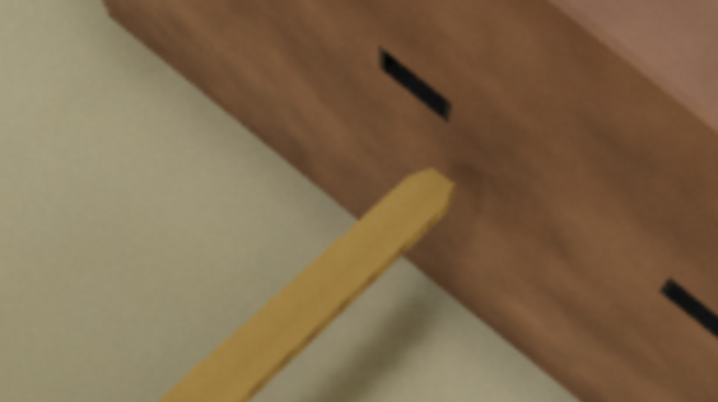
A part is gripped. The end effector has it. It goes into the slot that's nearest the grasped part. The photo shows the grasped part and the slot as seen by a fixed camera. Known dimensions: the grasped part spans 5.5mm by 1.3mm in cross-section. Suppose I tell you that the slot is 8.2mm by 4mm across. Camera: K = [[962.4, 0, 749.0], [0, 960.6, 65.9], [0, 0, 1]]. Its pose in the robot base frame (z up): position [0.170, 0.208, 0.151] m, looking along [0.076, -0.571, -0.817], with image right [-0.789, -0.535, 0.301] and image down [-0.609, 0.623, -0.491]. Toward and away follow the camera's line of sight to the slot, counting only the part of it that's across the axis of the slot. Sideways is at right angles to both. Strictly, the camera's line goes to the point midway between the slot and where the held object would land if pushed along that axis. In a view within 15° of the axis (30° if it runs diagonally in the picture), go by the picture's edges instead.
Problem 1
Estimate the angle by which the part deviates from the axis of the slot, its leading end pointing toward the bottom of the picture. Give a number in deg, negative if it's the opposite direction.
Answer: 1
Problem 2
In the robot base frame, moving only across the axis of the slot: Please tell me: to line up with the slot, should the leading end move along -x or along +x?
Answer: +x
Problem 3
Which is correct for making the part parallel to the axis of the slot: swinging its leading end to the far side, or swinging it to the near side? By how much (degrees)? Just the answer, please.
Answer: 2° to the far side
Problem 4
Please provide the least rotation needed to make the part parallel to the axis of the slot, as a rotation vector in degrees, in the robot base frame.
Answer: [1, 0, 2]
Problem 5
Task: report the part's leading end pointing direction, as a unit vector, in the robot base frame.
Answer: [-0.03, -1.00, 0.02]
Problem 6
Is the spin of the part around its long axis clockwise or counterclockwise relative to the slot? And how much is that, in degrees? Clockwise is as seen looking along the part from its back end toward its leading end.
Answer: Hard to tell from this view: somewhere between 1° counterclockwise and 32° counterclockwise. I'd look again from closer, or from another side.
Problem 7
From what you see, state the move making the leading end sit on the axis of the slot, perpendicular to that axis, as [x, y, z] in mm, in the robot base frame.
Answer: [8.9, 0.0, 2.1]
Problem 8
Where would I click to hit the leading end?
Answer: (443, 179)
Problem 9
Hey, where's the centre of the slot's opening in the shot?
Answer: (414, 85)
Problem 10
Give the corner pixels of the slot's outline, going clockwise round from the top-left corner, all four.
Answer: (384, 51), (445, 100), (444, 118), (384, 70)
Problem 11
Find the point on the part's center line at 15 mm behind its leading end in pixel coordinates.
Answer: (326, 287)
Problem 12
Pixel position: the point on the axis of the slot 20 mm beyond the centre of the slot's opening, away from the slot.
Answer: (256, 221)
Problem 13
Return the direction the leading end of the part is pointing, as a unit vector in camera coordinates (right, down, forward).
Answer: [0.56, -0.62, 0.55]
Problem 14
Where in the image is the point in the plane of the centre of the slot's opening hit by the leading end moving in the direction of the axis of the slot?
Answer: (478, 145)
